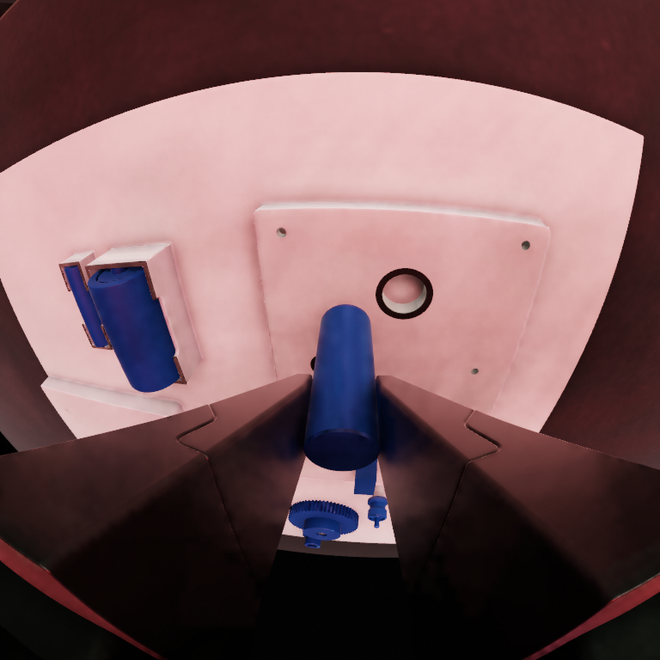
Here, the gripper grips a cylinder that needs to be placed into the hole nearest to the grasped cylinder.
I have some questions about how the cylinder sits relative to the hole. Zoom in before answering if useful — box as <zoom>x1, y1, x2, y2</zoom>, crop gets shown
<zoom>170, 240, 490, 560</zoom>
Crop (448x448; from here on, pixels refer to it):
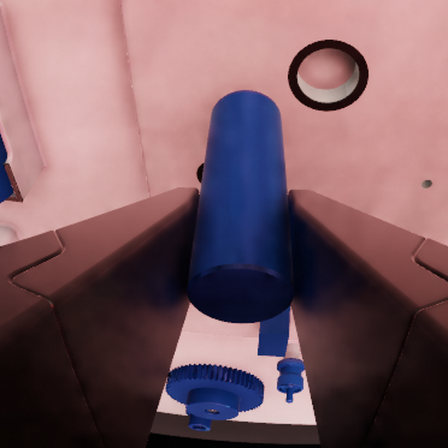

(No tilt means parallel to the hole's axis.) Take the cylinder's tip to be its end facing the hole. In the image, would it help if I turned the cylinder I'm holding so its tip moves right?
Yes

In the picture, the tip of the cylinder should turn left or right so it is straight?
right

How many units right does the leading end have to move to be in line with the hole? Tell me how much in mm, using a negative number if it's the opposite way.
20.9

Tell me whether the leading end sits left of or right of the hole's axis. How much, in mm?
Left, 20.9 mm

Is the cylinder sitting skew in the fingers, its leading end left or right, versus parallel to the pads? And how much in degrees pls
0°
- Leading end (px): (246, 119)
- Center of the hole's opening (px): (328, 77)
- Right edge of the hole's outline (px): (359, 76)
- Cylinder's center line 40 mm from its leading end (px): (241, 254)
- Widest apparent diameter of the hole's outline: 63 px
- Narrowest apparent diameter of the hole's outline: 55 px
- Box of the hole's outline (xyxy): [297, 48, 359, 103]
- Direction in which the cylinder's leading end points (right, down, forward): [0.05, -0.57, 0.82]
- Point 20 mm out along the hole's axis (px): (335, 117)
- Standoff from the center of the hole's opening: 21.6 mm
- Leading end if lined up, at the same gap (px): (335, 121)
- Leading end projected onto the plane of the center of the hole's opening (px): (251, 75)
